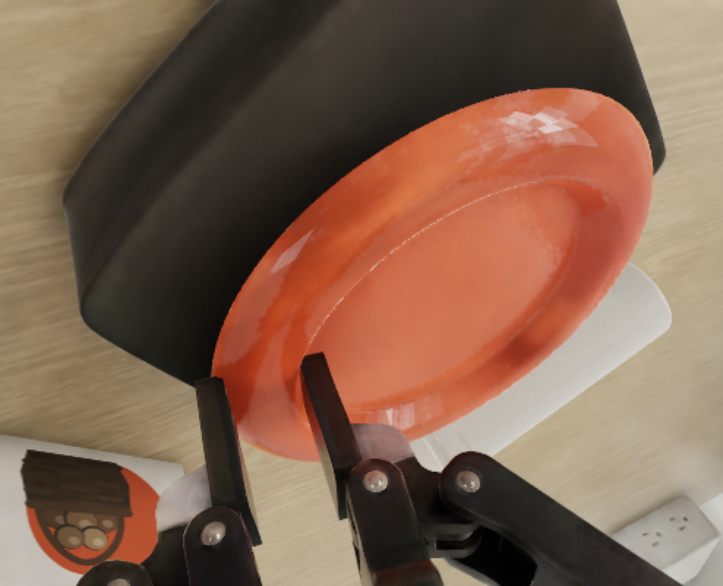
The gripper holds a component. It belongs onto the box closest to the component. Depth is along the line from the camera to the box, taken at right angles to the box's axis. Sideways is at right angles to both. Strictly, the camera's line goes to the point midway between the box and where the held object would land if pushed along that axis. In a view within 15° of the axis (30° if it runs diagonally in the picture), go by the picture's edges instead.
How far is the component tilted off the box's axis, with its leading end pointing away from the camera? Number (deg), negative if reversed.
-11

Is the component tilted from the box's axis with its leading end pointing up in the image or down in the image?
Up

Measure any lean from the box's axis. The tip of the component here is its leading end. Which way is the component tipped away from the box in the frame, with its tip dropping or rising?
rising

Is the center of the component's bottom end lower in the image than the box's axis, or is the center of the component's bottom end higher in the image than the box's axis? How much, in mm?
Lower, 14.4 mm

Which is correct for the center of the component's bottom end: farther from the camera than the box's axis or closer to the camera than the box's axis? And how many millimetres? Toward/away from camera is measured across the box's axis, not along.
Farther, 11.6 mm
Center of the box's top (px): (429, 226)
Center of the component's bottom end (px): (444, 305)
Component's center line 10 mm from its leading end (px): (461, 328)
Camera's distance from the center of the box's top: 19.3 cm
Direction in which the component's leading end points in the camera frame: [-0.46, -0.70, 0.55]
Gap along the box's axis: 17.4 mm
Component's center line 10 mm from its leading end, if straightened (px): (462, 323)
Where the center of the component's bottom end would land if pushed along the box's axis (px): (416, 276)
